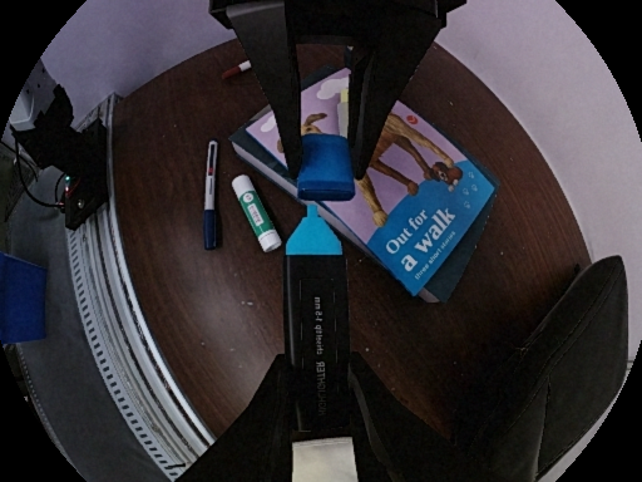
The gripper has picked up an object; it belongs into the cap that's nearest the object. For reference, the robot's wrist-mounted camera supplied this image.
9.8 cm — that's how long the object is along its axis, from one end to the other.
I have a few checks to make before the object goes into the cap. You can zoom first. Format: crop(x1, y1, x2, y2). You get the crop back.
crop(250, 160, 380, 290)
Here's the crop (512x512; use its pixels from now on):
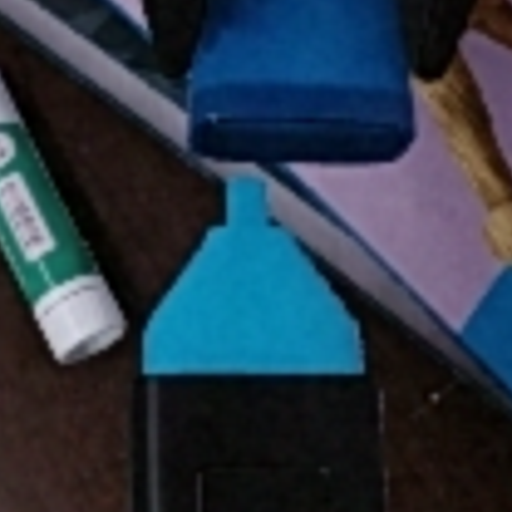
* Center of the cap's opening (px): [302, 142]
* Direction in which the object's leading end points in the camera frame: [-0.04, -0.95, 0.30]
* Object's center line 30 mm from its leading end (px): [254, 429]
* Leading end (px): [246, 175]
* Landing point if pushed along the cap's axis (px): [245, 144]
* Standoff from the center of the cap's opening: 4.0 mm
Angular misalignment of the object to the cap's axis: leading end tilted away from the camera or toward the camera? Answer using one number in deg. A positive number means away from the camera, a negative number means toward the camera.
5.3
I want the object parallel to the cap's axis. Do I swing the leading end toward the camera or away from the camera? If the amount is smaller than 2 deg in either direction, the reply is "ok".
Toward
